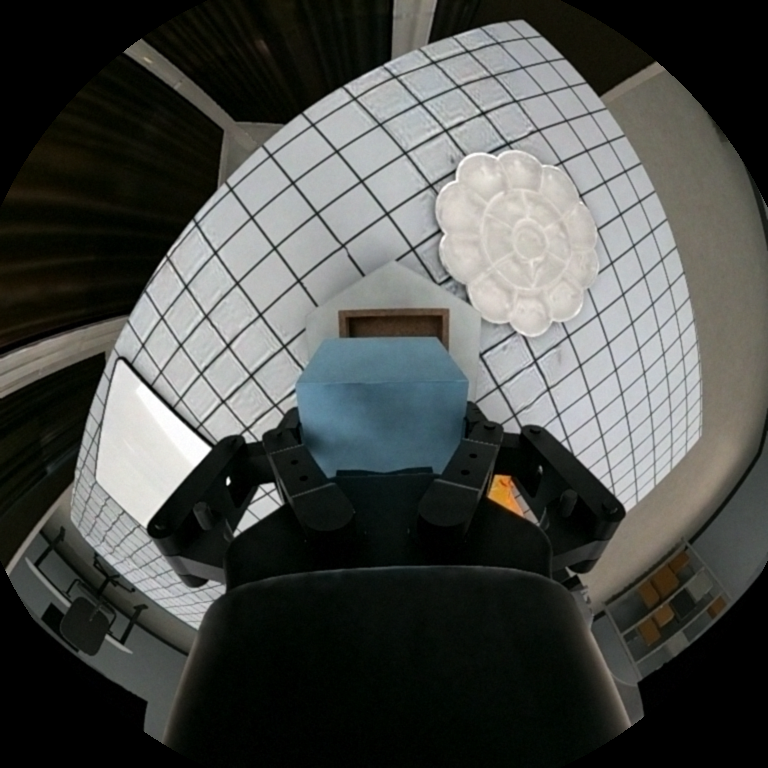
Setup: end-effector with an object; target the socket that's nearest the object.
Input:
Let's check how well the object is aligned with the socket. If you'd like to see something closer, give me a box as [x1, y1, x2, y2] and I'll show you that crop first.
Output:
[290, 290, 490, 490]
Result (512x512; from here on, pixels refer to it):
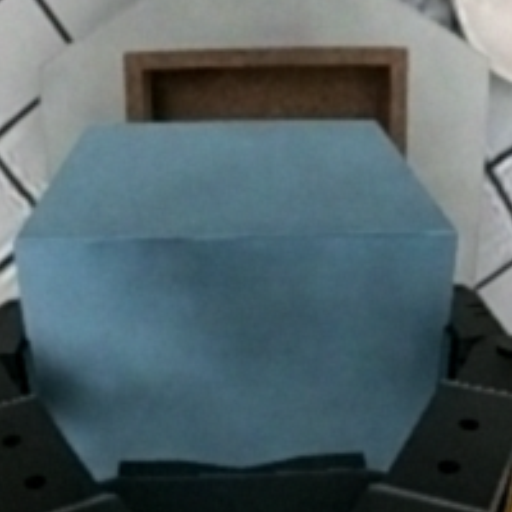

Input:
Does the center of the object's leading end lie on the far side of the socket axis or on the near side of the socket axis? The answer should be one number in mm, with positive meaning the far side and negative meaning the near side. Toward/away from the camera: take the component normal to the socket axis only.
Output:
7

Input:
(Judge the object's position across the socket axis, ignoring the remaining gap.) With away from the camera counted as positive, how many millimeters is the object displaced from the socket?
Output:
7 mm

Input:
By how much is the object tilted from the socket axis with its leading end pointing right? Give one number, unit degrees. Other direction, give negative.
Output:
0

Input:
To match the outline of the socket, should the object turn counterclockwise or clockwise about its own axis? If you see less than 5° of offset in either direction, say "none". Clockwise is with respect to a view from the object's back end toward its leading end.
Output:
none

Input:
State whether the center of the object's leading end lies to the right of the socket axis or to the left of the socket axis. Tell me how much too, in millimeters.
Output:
Left, 12 mm

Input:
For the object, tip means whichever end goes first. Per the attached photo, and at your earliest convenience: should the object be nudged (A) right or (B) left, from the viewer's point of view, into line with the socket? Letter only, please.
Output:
A

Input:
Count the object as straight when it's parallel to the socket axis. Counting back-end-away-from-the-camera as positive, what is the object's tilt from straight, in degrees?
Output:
4 degrees

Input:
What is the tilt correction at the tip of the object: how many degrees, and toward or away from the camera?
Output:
4° away from the camera
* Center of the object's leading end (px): [233, 252]
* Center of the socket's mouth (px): [268, 186]
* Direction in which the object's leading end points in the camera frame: [-0.03, -0.40, 0.91]
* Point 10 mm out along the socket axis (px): [270, 195]
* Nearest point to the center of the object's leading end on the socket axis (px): [275, 223]
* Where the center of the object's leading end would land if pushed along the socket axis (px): [233, 210]
